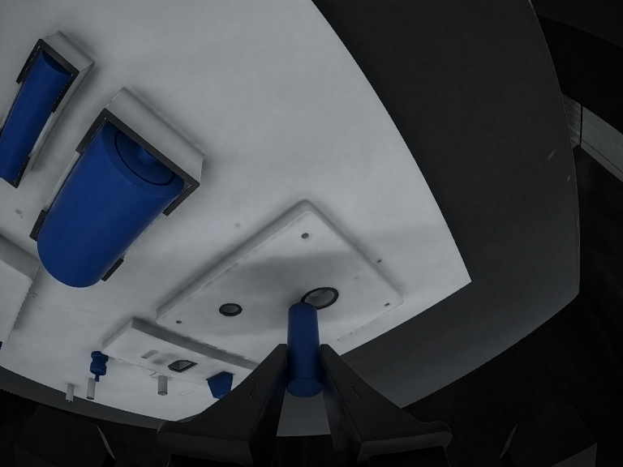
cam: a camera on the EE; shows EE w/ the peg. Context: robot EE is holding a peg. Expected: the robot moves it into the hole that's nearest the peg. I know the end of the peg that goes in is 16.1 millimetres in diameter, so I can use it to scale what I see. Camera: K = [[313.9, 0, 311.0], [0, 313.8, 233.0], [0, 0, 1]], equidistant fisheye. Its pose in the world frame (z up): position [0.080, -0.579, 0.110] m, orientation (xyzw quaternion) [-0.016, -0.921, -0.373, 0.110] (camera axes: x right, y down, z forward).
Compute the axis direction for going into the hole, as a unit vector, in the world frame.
[0.00, 0.00, -1.00]
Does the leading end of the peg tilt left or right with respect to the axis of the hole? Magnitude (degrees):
Right, 8°
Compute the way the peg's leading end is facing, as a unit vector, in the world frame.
[-0.18, 0.26, -0.95]
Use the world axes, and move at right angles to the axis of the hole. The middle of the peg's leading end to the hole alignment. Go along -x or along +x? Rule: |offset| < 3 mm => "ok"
-x
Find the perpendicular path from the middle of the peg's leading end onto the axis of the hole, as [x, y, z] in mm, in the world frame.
[-10.7, -3.0, 0.0]
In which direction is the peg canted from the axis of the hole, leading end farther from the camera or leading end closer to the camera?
Farther
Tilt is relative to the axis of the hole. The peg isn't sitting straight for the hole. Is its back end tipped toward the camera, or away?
Toward
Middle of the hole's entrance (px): (319, 299)
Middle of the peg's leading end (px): (302, 312)
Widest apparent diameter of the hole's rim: 31 px
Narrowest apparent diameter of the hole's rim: 16 px
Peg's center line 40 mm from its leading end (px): (303, 371)
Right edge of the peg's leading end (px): (317, 310)
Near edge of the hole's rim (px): (318, 290)
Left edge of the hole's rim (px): (304, 302)
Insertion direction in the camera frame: [-0.21, -0.68, 0.70]
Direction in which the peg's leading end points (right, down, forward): [-0.04, -0.48, 0.88]
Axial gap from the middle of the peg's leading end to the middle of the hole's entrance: 5.1 mm
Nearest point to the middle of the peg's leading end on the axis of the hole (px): (321, 306)
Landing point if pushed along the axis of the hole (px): (300, 304)
